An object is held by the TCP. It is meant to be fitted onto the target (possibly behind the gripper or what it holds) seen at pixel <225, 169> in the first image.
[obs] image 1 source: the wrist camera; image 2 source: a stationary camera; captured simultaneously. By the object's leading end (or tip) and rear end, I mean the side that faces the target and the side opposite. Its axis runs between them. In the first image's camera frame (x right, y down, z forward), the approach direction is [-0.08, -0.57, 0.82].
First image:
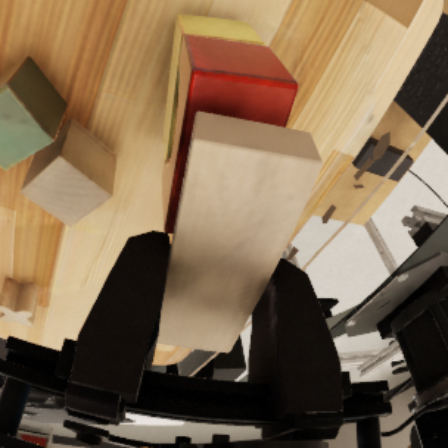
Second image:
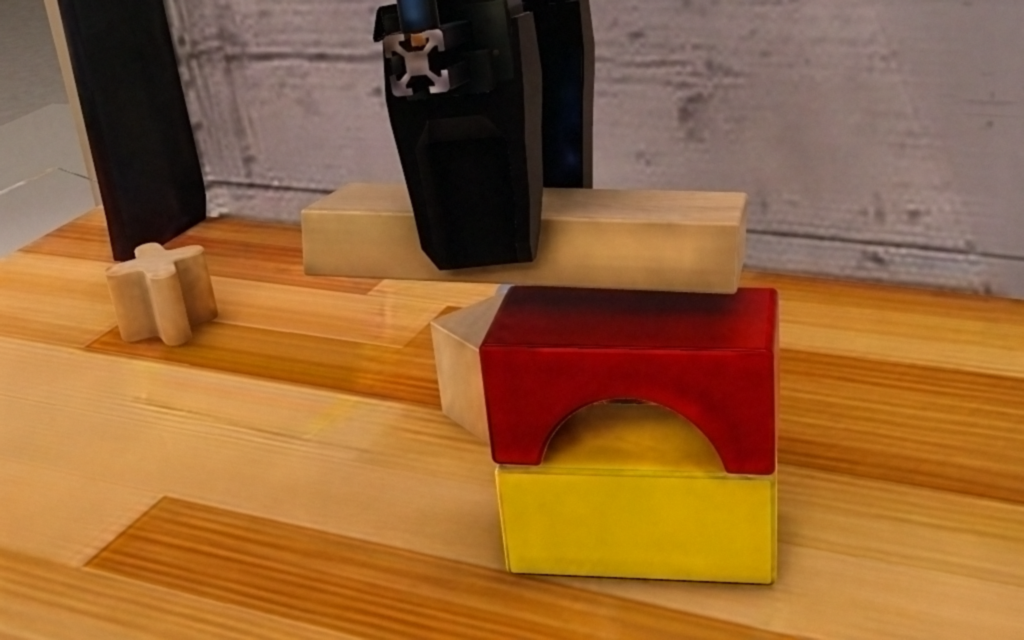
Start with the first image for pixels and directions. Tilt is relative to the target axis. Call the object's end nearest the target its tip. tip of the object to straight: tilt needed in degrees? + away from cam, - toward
-6°
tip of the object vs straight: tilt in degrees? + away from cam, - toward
+6°
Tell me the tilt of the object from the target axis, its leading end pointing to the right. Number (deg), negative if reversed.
9
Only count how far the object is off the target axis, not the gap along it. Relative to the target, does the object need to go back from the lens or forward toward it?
Forward toward the lens, 20.5 mm.
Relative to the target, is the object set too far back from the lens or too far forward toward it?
Too far back from the lens, 20.5 mm.
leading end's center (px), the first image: (218,246)
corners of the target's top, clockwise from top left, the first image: (192,69), (302,84), (246,238), (162,235)
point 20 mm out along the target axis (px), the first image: (237,218)
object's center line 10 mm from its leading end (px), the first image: (217,271)
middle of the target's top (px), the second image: (631,314)
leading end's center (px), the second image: (527,266)
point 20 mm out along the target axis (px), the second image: (626,228)
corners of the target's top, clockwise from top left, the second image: (508,283), (779,285), (774,351), (476,345)
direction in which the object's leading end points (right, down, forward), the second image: [0.02, 0.95, 0.30]
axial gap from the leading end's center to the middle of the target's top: 11.5 mm
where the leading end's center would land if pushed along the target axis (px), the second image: (531,315)
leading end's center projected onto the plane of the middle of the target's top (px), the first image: (213,220)
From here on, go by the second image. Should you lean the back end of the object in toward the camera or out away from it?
toward
